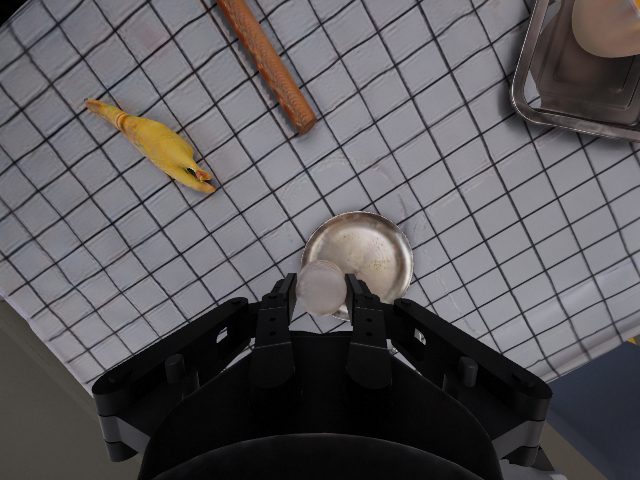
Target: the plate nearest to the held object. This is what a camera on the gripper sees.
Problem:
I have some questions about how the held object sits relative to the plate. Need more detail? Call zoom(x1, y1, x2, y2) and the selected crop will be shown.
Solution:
zoom(140, 90, 500, 450)
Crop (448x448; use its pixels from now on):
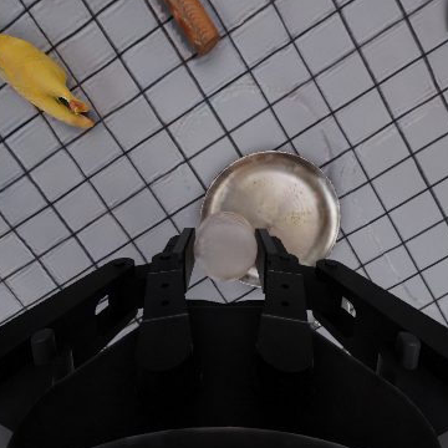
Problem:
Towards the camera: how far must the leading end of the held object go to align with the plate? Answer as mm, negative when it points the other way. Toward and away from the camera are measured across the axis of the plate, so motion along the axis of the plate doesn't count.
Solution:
-25.8
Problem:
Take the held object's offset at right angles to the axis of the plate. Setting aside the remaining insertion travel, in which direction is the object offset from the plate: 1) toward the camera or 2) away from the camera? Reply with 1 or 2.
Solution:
1
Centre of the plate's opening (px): [271, 222]
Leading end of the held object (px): [225, 239]
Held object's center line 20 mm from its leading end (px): [225, 253]
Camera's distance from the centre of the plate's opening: 24.3 cm
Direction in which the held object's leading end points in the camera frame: [0.01, -0.19, 0.98]
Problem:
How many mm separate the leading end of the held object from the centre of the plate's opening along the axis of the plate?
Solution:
Unclear from this far: roughly 57 to 83 mm. A closer look would help.
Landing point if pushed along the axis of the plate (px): [225, 210]
